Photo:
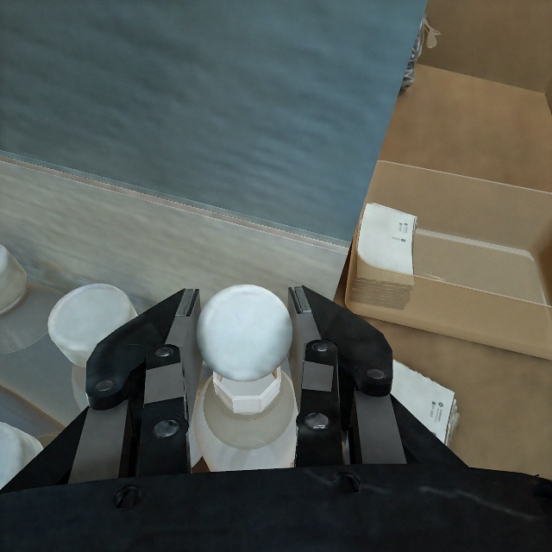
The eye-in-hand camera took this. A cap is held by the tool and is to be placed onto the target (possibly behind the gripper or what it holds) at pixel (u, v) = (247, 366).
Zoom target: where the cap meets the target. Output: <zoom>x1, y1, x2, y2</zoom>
<zoom>150, 250, 340, 440</zoom>
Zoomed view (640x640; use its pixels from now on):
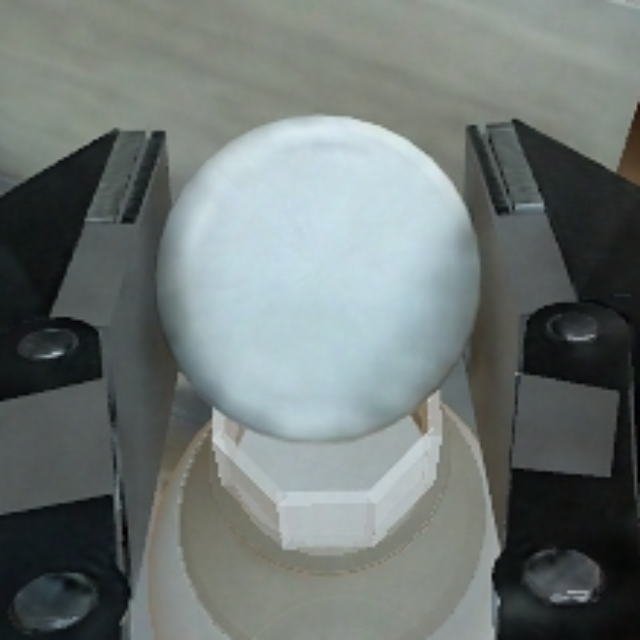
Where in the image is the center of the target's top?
(327,391)
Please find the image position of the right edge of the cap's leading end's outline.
(467,283)
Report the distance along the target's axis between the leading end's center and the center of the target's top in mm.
9.8 mm
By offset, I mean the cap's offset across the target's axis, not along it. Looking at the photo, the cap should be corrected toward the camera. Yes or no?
Yes
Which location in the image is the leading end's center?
(320,291)
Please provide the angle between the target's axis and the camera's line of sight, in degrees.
24°
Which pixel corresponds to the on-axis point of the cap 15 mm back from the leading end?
(319,273)
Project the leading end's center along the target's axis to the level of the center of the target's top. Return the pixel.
(321,332)
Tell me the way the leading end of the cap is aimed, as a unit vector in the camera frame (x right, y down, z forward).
[-0.08, 0.28, 0.96]
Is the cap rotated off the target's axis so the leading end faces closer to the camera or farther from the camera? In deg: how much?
farther, 22°
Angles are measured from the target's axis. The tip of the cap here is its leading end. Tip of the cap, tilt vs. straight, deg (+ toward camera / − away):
-22°
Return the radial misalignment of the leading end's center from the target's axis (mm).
7.3 mm
